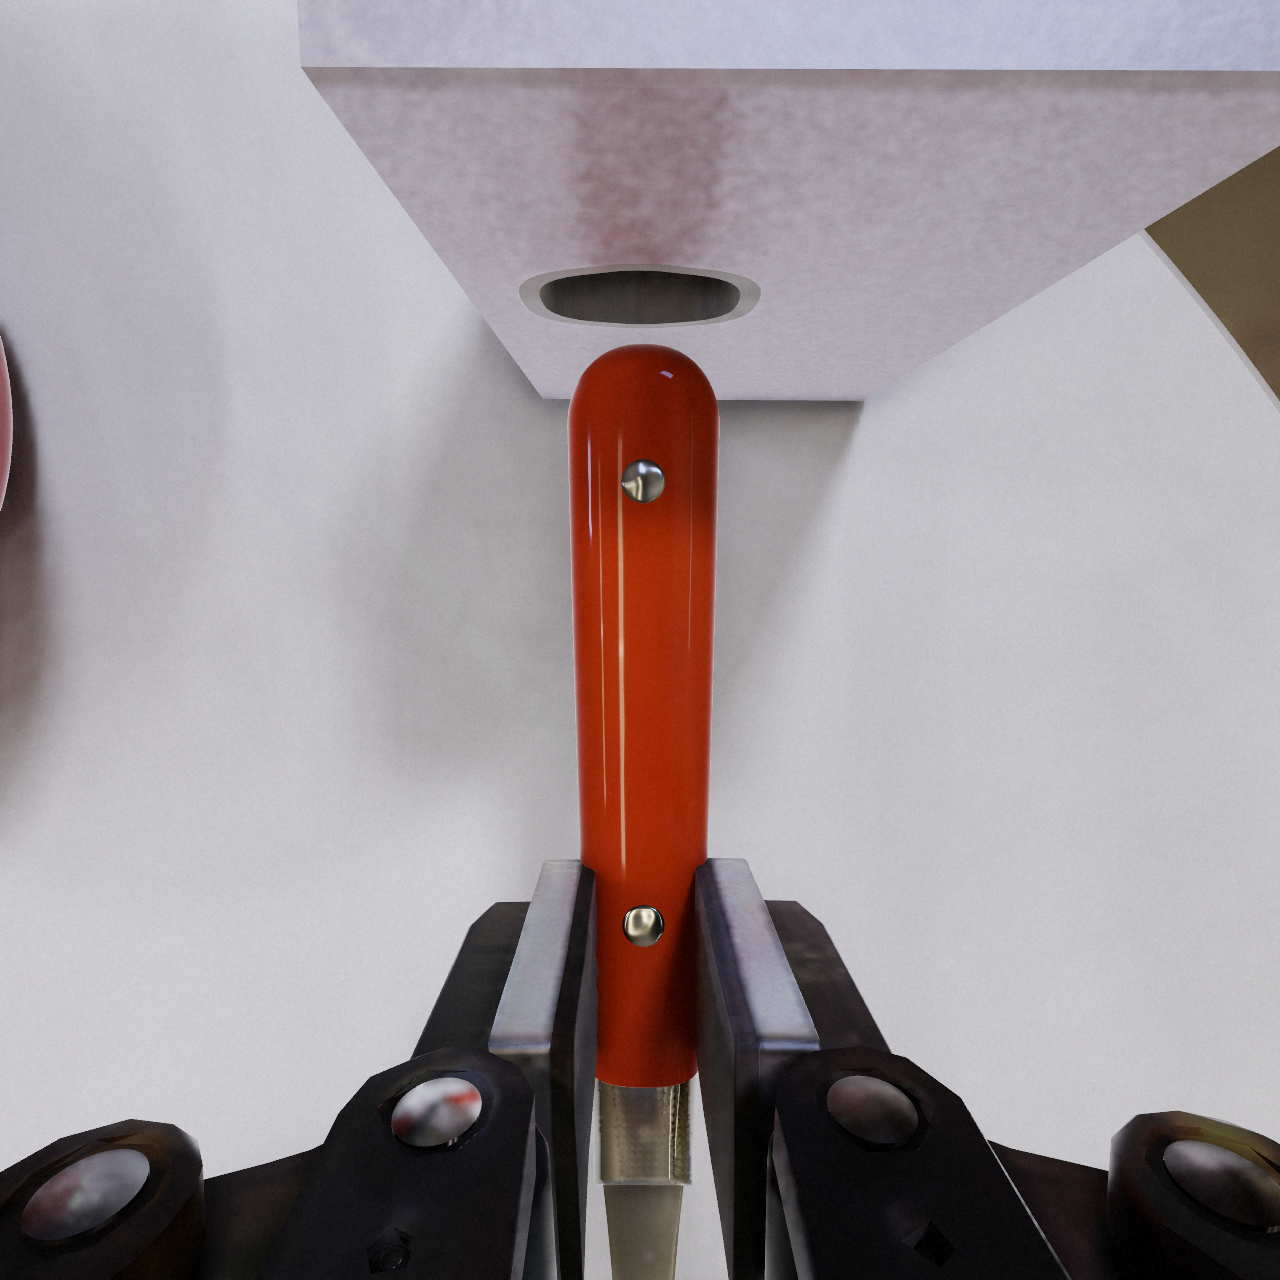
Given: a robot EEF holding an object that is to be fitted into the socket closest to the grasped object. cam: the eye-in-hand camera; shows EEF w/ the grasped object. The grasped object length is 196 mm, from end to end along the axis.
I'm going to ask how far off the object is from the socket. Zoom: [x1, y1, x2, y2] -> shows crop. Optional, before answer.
[230, 70, 1010, 850]
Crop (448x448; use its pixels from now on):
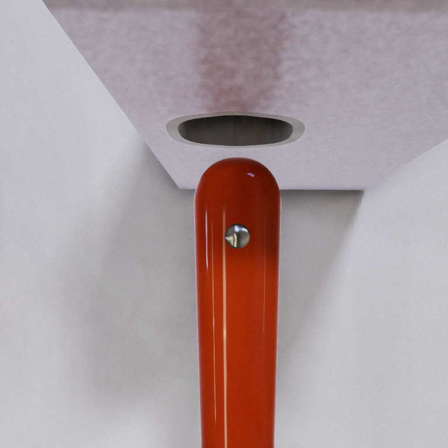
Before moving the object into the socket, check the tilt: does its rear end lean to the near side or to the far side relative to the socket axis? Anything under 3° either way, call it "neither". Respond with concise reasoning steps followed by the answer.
If it were straight, the object would be seen about 76° from end-on
It's seen about 71° from end-on
Its rear end leans 76 - 71 = 5° to the near side, so its leading end points to the far side
Answer: Near side
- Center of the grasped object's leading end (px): [237, 159]
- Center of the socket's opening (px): [235, 132]
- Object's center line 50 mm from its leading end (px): [237, 400]
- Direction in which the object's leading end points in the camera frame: [0.00, -1.00, -0.05]
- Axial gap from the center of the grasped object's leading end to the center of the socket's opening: 5.4 mm
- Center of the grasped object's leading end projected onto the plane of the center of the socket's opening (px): [237, 131]
